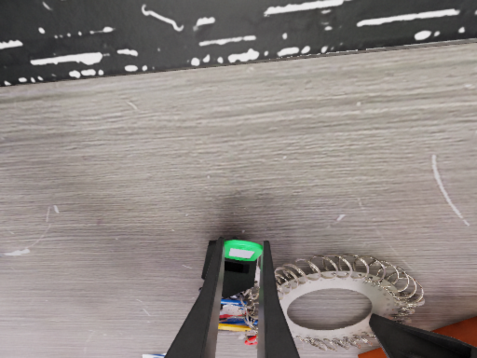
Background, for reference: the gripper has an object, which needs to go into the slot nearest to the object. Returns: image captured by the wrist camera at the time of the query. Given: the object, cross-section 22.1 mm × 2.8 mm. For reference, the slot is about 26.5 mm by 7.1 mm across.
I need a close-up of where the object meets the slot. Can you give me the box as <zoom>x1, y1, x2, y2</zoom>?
<zoom>180, 190, 290, 300</zoom>
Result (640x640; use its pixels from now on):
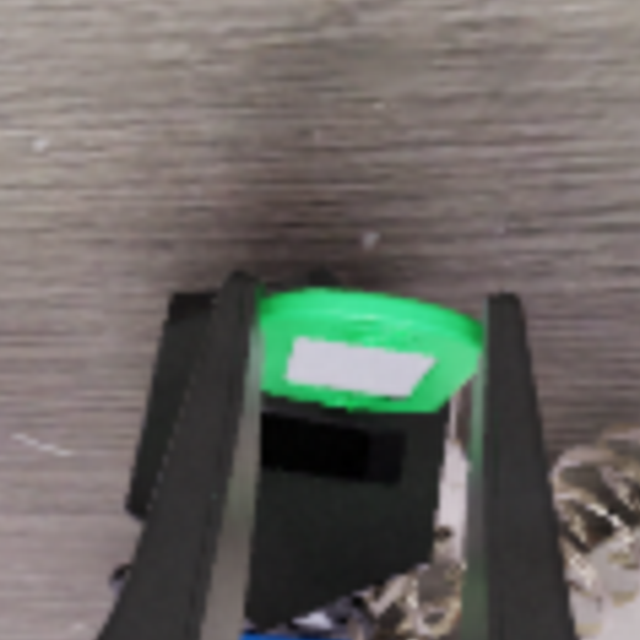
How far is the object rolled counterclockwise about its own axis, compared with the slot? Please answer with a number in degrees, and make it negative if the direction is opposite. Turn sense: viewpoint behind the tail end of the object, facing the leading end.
2
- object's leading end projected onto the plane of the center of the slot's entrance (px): (336, 396)
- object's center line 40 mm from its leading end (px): (373, 330)
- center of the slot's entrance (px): (295, 442)
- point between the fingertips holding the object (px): (382, 302)
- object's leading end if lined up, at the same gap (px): (297, 442)
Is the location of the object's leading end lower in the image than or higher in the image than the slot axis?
higher
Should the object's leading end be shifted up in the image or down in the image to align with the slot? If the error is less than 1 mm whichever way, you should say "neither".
down
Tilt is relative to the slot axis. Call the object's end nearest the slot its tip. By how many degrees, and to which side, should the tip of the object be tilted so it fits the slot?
3° to the left
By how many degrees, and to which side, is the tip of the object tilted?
3° to the right
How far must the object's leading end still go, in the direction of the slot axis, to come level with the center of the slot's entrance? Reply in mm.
Unclear when looking along the axis: probably 0 to 8 mm. A side view would help.
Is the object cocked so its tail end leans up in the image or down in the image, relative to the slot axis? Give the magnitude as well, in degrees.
up, 7°
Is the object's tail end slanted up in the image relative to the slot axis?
yes
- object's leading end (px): (339, 395)
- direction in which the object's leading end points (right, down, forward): [-0.08, 0.45, 0.89]
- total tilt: 7°
